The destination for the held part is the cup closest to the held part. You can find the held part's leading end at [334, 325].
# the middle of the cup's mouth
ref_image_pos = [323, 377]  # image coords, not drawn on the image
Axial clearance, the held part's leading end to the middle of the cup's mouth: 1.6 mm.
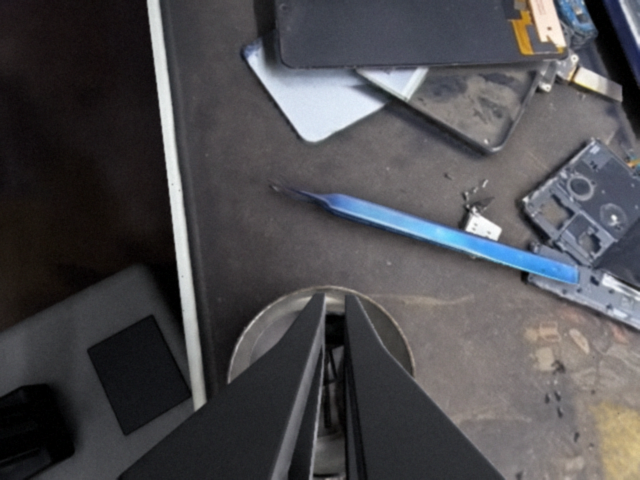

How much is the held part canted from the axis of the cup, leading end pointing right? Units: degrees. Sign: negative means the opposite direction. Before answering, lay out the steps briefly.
Leading end at [334, 325]
10 mm back along its center line: [335, 332]
If it were straight, that would be at [338, 322]
The difference has a component of 3.2 px left
At about 3.48 px/mm, that's 3.2 / 3.48 = 0.9 mm
Its rear end leans asin(0.9 / 10) = 5° that way, so its leading end points right
So: +5
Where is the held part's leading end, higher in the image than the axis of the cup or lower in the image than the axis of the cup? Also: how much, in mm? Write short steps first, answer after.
Leading end at [334, 325], cup at [323, 377]
Gap along the axis ≈ 1.6 mm
Pushed straight in, it lands at [334, 325]
Its miss has a component of 51.5 px up in the image
Scale that way ≈ 3.37 px/mm
Offset = 51.5 / 3.37 = 15.3 mm
So: Higher, 15.3 mm
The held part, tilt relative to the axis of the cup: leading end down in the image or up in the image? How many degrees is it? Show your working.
Leading end at [334, 325]
10 mm back along its center line: [335, 332]
If it were straight, that would be at [338, 322]
The difference has a component of 9.3 px down in the image
At about 3.57 px/mm, that's 9.3 / 3.57 = 2.6 mm
Its rear end leans asin(2.6 / 10) = 15° that way, so its leading end points up in the image
So: Up, 15°
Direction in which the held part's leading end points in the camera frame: [0.02, 0.02, 1.00]
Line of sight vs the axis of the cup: 6°
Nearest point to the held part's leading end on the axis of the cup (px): [323, 377]
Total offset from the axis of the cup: 15.7 mm
